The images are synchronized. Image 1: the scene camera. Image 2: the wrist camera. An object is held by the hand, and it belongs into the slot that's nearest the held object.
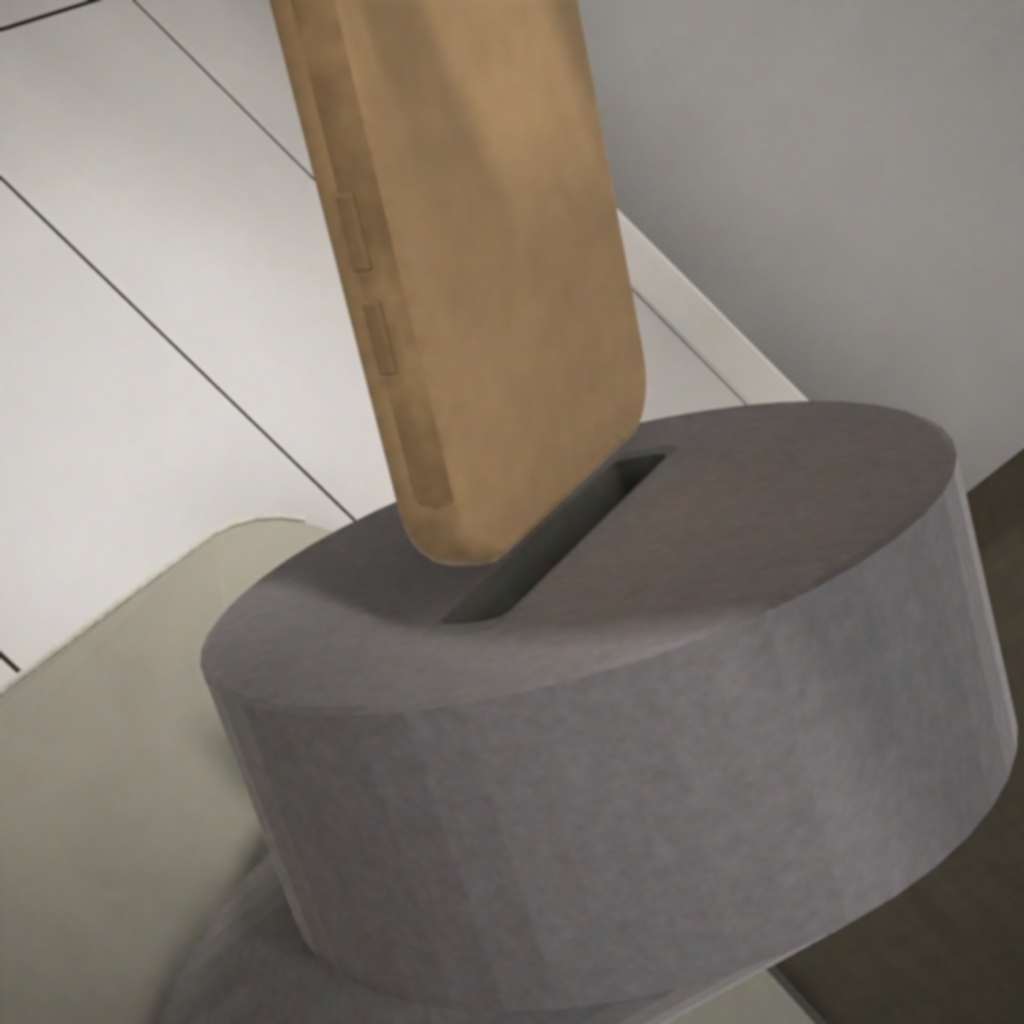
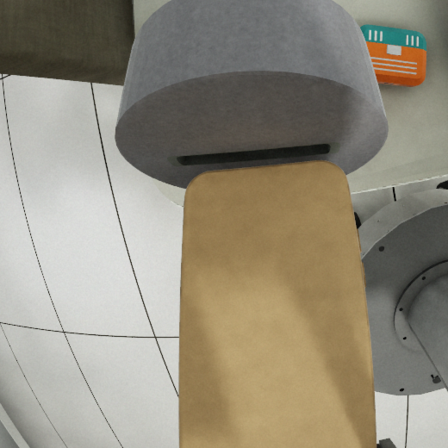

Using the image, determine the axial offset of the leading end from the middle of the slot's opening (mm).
8 mm

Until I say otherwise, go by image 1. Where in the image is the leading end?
(550, 496)

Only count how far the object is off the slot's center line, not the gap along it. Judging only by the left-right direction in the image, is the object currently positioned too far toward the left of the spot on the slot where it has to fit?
Yes

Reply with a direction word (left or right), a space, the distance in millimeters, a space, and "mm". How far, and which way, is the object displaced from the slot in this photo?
left 1 mm

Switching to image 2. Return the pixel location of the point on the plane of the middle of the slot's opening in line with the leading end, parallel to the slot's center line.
(263, 152)

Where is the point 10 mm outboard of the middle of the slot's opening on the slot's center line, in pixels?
(252, 174)

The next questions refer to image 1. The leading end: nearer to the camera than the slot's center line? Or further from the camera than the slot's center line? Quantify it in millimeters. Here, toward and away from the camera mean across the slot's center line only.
nearer, 6 mm

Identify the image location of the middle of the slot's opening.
(566, 529)

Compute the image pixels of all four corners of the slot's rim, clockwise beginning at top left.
(435, 626), (616, 460), (671, 451), (500, 619)

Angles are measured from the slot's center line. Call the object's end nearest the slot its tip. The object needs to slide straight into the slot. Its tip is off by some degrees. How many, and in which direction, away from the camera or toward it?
4 degrees, away from the camera.

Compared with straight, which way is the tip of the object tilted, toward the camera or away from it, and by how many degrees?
Away from the camera, 4°

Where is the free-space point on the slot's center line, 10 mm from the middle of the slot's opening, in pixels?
(550, 476)

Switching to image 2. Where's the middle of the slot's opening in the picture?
(252, 155)

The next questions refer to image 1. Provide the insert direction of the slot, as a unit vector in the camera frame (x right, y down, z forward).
[0.28, 0.92, 0.26]

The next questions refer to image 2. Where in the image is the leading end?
(264, 168)

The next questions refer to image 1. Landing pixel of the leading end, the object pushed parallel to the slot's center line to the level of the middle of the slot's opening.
(563, 541)

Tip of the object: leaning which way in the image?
Left

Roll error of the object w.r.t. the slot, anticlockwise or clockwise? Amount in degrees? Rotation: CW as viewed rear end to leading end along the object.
clockwise, 2°

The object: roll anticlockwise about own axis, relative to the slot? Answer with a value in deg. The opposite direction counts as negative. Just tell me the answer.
-2

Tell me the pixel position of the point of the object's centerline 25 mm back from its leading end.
(519, 355)

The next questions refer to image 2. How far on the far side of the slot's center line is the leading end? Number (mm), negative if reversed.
-3

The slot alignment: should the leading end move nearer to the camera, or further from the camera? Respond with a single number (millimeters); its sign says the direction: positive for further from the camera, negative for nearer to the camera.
3
